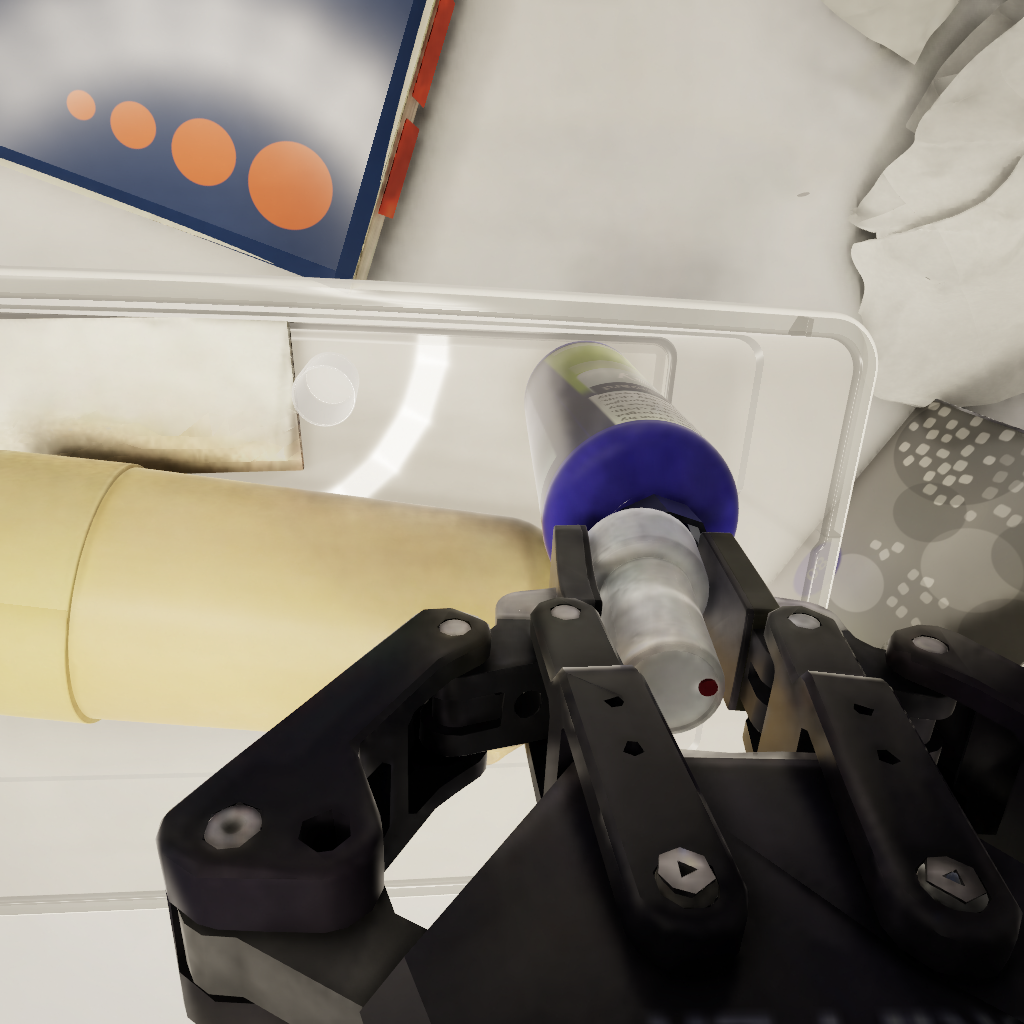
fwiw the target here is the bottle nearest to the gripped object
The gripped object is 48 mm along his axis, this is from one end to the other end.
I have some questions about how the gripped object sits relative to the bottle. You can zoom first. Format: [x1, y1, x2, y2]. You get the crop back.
[460, 430, 740, 710]
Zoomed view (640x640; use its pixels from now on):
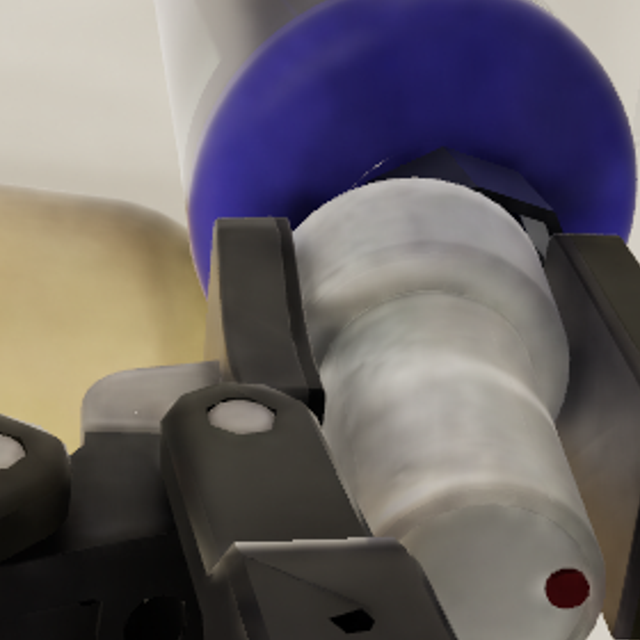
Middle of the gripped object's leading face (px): [402, 306]
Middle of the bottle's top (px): [472, 292]
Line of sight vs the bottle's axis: 30 degrees
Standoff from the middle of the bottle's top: 2 mm
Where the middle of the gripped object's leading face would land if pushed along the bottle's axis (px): [397, 298]
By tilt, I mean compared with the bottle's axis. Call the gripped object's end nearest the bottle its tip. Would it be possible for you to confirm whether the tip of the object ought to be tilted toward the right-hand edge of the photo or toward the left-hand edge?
It ought to be tilted toward the left-hand edge.
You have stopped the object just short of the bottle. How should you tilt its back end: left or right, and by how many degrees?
Right, 6°
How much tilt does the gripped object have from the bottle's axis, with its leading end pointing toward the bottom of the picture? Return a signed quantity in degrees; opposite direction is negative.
-2
